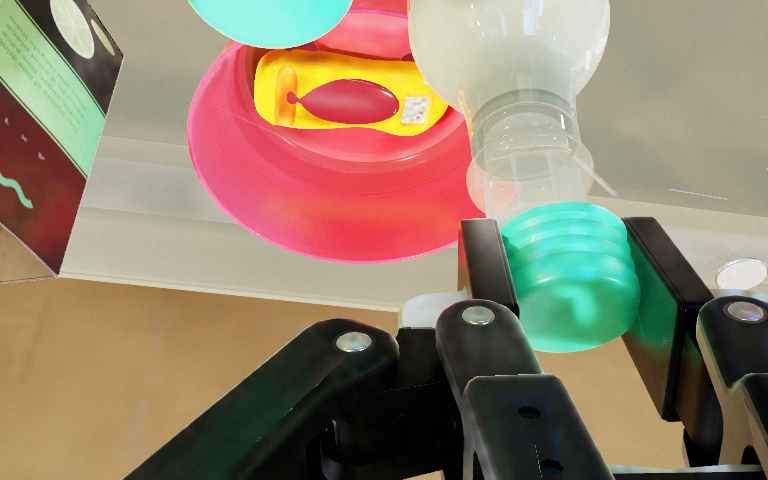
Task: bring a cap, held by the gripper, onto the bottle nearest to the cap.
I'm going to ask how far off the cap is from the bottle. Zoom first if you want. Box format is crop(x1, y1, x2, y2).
crop(450, 140, 680, 370)
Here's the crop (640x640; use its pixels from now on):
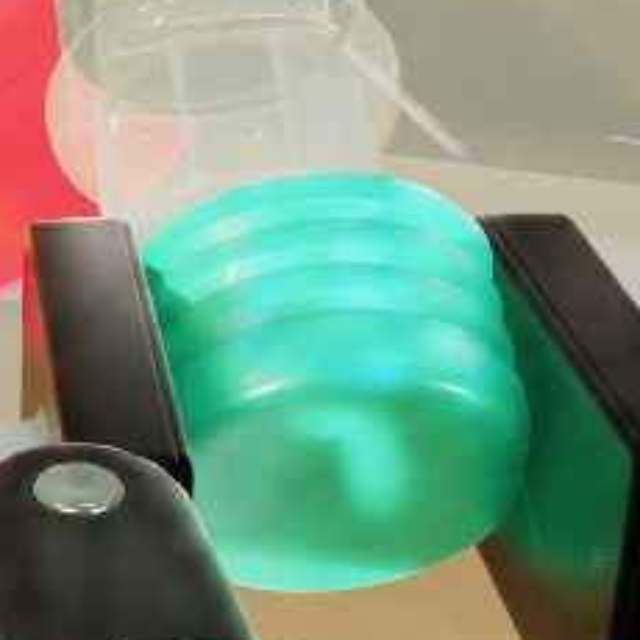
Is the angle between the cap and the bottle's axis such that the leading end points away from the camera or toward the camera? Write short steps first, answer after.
If it were straight, the cap would be seen about 50° from end-on
It's seen about 52° from end-on
Its tail end leans 52 - 50 = 2° away from the camera, so its leading end points toward the camera
Answer: Toward
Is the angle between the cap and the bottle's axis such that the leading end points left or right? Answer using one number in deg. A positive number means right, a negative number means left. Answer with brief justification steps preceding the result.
Leading end at [301, 289]
10 mm back along its center line: [321, 408]
If it were straight, that would be at [320, 405]
The difference has a component of 0.5 px right
At about 15.59 px/mm, that's 0.5 / 15.59 = 0.0 mm
Its tail end leans asin(0.0 / 10) = 0° that way
Answer: 0
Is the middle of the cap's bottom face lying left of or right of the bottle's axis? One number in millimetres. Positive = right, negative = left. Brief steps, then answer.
Leading end at [301, 289], bottle at [246, 267]
Gap along the axis ≈ 2.3 mm
Pushed straight on, it lands at [296, 263]
Its miss has a component of 50.5 px right
Scale that way ≈ 14.8 px/mm
Offset = 50.5 / 14.8 = 3.4 mm
Answer: 3.4
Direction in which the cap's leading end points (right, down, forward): [-0.01, -0.78, 0.63]
